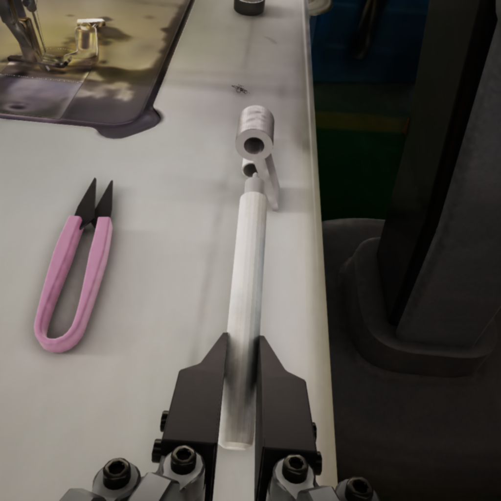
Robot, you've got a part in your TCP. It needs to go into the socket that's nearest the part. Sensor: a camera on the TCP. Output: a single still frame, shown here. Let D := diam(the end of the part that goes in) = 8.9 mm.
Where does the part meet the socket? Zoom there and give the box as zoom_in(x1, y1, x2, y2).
zoom_in(180, 80, 330, 230)
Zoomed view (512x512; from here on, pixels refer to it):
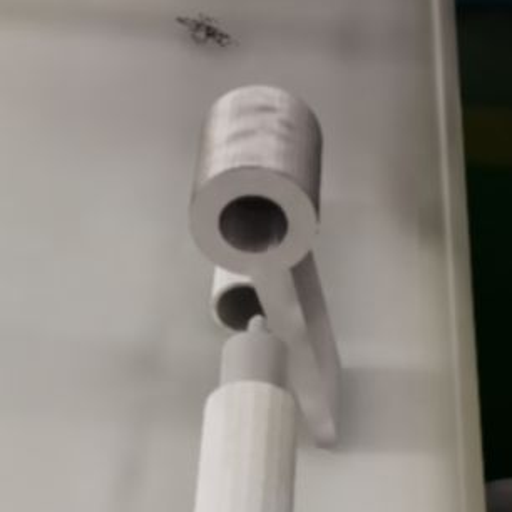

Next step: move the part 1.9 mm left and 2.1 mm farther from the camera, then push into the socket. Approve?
Not yet. Tilt the part's tail end 9° closer to the camera, pivoting on its leading end. Then make that move, and slide it straight in.

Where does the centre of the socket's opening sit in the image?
(253, 224)

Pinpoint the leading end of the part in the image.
(258, 317)

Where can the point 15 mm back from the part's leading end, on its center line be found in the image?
(252, 404)

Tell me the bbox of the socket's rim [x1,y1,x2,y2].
[218, 195, 287, 253]

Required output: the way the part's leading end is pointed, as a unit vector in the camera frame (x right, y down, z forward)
[0.06, -0.85, 0.52]

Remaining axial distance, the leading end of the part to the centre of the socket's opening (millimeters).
23.6 mm

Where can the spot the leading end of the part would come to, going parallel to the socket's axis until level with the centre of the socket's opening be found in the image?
(267, 213)
